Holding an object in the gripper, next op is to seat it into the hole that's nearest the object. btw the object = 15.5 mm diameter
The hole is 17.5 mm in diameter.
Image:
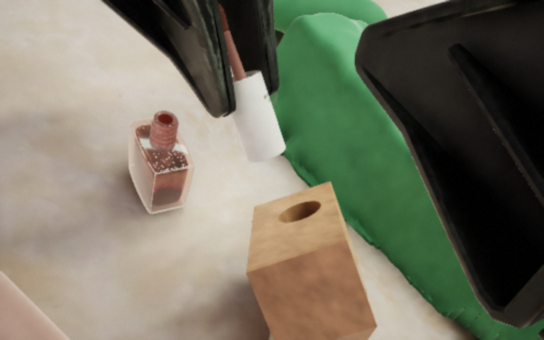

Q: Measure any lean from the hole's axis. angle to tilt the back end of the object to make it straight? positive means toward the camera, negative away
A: -2.8°
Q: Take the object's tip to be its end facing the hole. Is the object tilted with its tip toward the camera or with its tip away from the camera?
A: It's tilted 2.8° with its tip away from the camera.
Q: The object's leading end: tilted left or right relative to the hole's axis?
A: left
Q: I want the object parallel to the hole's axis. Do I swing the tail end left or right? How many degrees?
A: left, 1.7 deg
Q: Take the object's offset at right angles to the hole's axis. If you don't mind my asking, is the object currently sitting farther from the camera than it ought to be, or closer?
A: farther
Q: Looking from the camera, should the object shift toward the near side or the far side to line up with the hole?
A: Near side
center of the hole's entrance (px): [299, 211]
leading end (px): [267, 155]
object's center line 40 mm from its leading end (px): [232, 53]
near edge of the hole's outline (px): [302, 219]
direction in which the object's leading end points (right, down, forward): [0.31, 0.90, 0.31]
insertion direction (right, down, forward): [0.34, 0.90, 0.27]
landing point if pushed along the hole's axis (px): [288, 212]
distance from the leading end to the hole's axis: 5.2 mm
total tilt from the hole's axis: 3.2 deg
